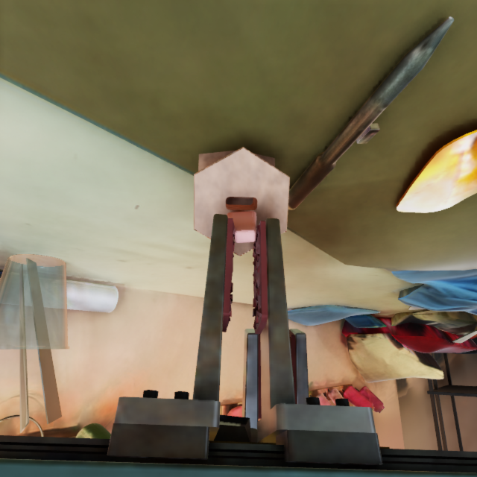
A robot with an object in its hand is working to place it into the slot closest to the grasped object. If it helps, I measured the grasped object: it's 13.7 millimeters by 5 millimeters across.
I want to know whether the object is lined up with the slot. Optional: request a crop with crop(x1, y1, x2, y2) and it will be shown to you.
crop(190, 160, 290, 260)
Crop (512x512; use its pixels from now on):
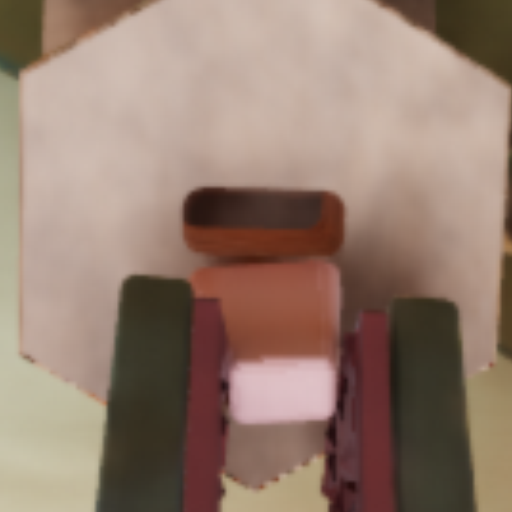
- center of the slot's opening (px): (263, 222)
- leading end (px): (263, 287)
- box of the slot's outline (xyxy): [182, 187, 345, 256]
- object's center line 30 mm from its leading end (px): (280, 379)
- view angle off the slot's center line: 7.8 degrees
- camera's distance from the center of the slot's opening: 16.9 cm
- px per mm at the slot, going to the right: 11.0
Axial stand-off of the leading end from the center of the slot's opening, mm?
Unclear from nearly end-on: roughly 0 to 17 mm. A side view would help.
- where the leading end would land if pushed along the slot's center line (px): (261, 284)
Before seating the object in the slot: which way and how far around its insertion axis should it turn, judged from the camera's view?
clockwise 4.8°
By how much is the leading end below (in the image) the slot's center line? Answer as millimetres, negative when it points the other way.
5.7
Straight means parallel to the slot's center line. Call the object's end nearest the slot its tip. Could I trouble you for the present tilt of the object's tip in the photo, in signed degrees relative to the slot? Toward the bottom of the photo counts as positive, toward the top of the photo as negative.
-4.5°
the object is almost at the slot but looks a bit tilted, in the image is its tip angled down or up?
its tip is angled up.
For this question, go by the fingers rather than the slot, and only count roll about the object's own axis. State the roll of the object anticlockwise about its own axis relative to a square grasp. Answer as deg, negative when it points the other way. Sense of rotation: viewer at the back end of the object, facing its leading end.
8.0
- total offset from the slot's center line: 5.7 mm
